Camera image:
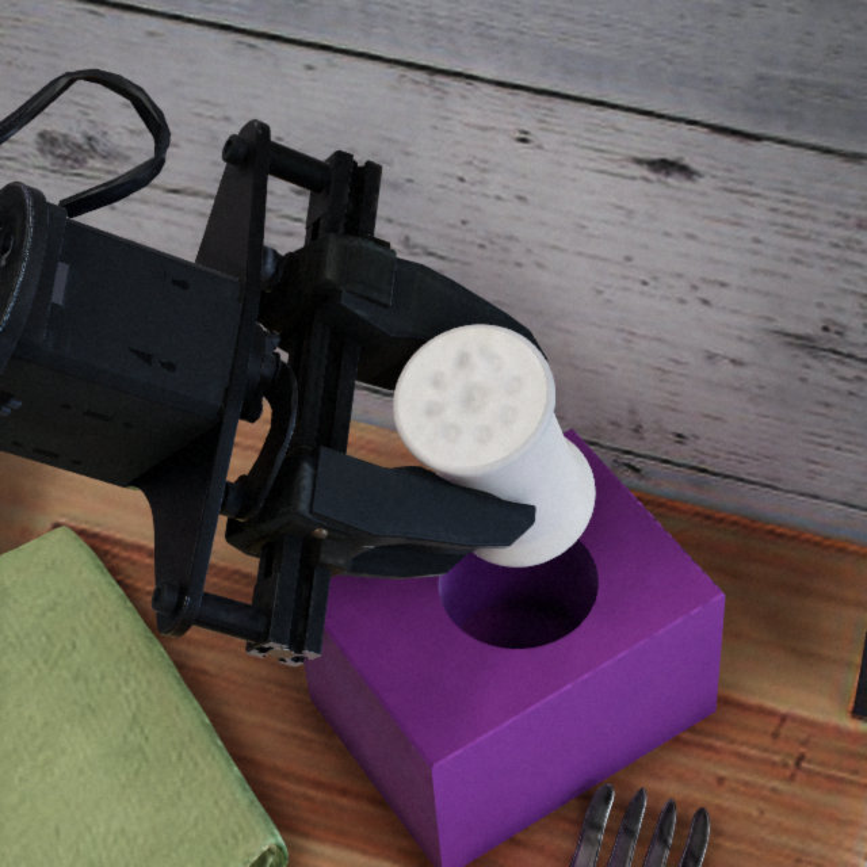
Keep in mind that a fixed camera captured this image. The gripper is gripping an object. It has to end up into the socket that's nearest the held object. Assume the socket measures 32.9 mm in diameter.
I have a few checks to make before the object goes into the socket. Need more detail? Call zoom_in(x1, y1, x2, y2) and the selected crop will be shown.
zoom_in(250, 170, 750, 670)
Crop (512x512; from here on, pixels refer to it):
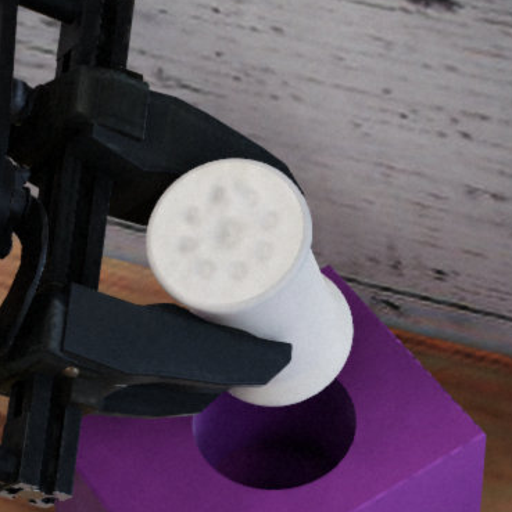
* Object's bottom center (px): (278, 337)
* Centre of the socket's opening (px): (274, 421)
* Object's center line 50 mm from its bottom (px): (227, 233)
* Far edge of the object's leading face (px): (272, 268)
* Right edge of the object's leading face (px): (354, 329)
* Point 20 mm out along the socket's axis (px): (271, 362)
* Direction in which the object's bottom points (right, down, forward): [0.22, 0.40, 0.89]
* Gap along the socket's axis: 15.5 mm
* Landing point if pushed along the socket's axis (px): (280, 383)
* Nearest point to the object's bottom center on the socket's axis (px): (272, 375)

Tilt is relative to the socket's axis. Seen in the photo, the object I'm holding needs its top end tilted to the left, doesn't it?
No

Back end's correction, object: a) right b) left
a

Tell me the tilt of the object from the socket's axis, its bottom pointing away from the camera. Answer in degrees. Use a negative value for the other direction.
14.9

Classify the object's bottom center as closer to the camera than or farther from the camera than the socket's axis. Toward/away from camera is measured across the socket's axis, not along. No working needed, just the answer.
Farther

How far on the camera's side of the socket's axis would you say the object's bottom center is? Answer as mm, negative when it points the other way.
-9.5
